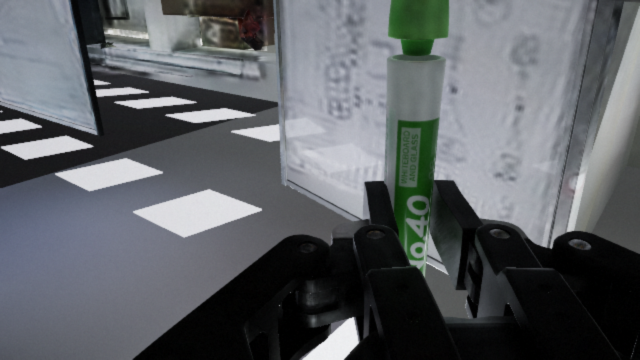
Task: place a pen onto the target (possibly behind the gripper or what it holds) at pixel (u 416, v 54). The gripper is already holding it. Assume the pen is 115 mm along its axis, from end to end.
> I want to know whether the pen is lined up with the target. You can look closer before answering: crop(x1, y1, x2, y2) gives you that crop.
crop(360, 40, 470, 150)
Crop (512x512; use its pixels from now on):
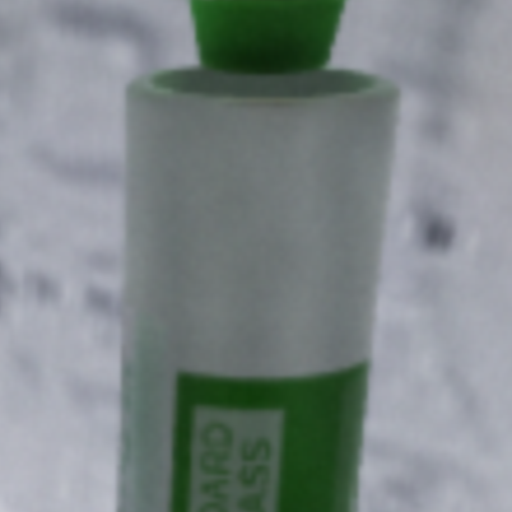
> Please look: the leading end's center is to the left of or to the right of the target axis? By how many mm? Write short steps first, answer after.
Leading end at (262, 80), target at (263, 66)
Gap along the axis ≈ 0.4 mm
Pushed straight on, it lands at (262, 73)
Its miss has a component of 0.2 px left
Scale that way ≈ 14.95 px/mm
Offset = 0.2 / 14.95 = 0.0 mm
Answer: 0.0 mm
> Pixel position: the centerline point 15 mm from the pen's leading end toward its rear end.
(248, 299)
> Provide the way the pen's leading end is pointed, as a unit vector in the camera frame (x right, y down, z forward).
[-0.02, -0.92, -0.39]
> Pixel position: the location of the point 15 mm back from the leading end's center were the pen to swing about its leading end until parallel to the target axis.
(248, 299)
